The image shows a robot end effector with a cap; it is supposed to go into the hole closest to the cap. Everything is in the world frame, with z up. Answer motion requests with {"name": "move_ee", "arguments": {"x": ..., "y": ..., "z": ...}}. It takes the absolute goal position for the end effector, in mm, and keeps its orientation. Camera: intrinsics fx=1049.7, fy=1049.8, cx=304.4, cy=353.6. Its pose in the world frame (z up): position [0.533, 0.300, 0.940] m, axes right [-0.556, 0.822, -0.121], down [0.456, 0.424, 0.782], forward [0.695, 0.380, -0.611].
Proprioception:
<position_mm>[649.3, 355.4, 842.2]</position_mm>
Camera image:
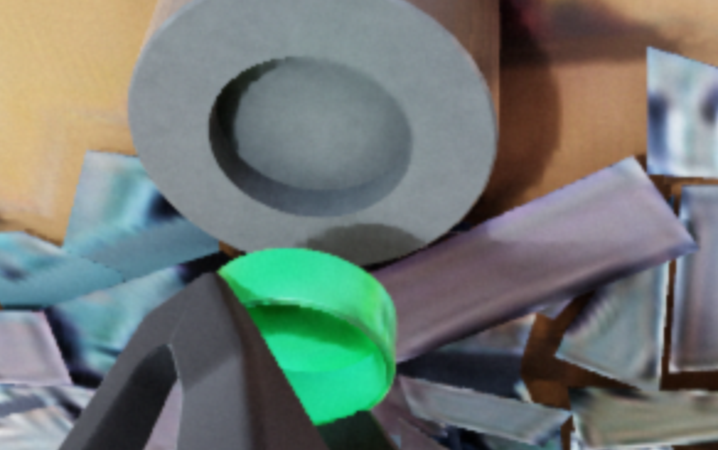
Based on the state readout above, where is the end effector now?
[649.3, 355.4, 842.2]
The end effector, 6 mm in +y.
{"name": "move_ee", "arguments": {"x": 649.3, "y": 361.4, "z": 842.2}}
